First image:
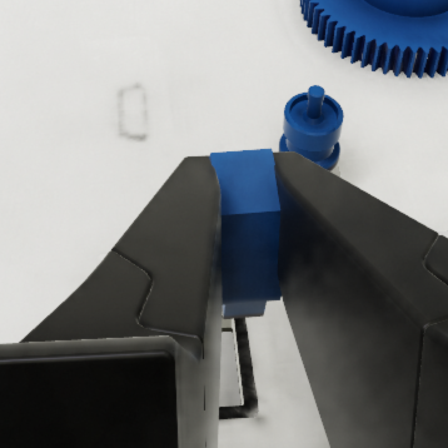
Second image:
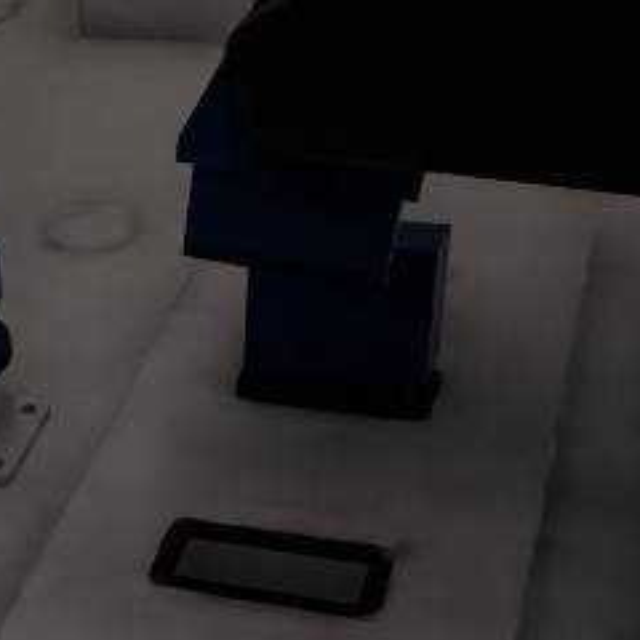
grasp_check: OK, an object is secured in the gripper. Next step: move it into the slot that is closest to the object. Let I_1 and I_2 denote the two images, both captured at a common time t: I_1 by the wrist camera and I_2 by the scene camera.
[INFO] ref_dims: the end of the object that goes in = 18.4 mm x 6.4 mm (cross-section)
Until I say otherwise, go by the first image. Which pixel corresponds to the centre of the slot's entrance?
(219, 355)

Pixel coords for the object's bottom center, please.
(235, 261)

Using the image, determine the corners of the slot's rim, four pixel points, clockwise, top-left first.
(196, 310), (233, 307), (244, 405), (204, 407)

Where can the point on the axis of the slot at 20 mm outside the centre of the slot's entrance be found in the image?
(219, 306)

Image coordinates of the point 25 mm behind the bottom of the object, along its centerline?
(245, 186)

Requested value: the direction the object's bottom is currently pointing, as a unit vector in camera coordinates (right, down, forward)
[0.02, 0.64, 0.77]

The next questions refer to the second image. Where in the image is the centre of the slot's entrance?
(270, 567)

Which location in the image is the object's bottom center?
(286, 257)

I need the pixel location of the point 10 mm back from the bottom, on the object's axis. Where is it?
(303, 158)

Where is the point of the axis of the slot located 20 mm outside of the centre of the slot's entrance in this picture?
(273, 409)

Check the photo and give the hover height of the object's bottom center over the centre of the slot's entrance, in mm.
35 mm

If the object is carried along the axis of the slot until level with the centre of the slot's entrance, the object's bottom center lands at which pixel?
(279, 552)

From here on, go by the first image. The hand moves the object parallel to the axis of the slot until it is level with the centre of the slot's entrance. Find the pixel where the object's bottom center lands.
(233, 356)

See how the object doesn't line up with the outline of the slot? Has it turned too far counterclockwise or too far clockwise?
counterclockwise

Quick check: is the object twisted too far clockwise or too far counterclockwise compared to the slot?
counterclockwise

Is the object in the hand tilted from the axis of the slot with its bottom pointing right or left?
Left

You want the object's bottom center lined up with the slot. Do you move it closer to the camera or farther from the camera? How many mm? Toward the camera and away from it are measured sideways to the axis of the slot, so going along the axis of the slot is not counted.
0 mm

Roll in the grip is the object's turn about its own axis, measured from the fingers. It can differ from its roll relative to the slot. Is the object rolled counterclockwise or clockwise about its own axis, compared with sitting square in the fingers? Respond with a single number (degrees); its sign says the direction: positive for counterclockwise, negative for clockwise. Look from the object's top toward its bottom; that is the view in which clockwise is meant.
+2

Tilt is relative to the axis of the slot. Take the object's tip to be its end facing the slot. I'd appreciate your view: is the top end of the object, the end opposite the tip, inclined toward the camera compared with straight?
Yes

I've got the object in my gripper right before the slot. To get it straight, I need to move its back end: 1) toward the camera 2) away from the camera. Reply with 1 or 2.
2

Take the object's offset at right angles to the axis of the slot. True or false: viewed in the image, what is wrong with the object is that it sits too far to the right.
True

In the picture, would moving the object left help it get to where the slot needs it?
Yes
